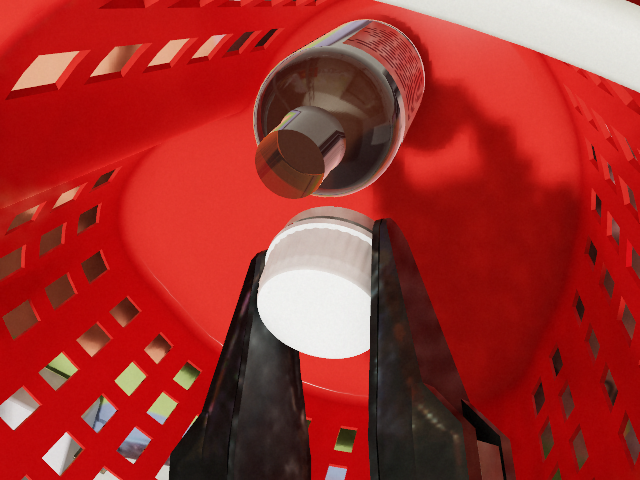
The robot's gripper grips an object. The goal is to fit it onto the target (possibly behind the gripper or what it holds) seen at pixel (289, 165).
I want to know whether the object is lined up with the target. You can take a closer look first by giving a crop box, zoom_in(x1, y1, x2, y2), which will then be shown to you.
zoom_in(150, 30, 520, 400)
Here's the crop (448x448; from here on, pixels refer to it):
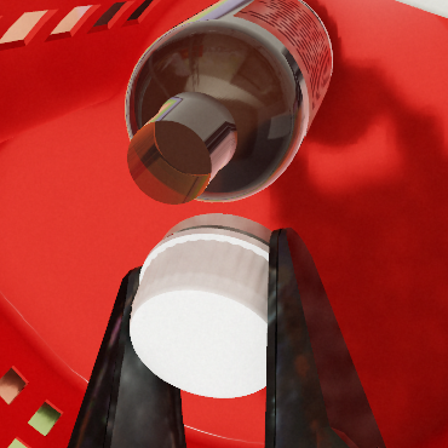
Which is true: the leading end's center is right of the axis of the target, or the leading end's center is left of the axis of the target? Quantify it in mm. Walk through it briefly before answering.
Leading end at [228, 270], target at [168, 163]
Gap along the axis ≈ 16.7 mm
Pushed straight on, it lands at [251, 223]
Its miss has a component of 83.4 px right
Scale that way ≈ 5.97 px/mm
Offset = 83.4 / 5.97 = 14.0 mm
Answer: 14.0 mm right
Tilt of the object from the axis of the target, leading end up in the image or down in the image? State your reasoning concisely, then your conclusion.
Leading end at [228, 270]
10 mm back along its center line: [213, 319]
If it were straight, that would be at [210, 305]
The difference has a component of 15.1 px down in the image
At about 6.41 px/mm, that's 15.1 / 6.41 = 2.4 mm
Its tail end leans asin(2.4 / 10) = 14° that way, so its leading end points up in the image
Answer: up
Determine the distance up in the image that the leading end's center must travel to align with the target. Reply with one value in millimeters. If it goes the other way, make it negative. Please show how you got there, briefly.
Leading end at [228, 270], target at [168, 163]
Gap along the axis ≈ 16.7 mm
Pushed straight on, it lands at [251, 223]
Its miss has a component of 51.8 px down in the image
Scale that way ≈ 5.69 px/mm
Offset = 51.8 / 5.69 = 9.1 mm
Answer: +9.1
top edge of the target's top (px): [167, 119]
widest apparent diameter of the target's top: 90 px
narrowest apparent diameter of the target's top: 79 px
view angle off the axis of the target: 27°
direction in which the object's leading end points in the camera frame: [0.23, -0.64, 0.73]
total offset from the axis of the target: 16.7 mm
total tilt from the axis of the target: 14°
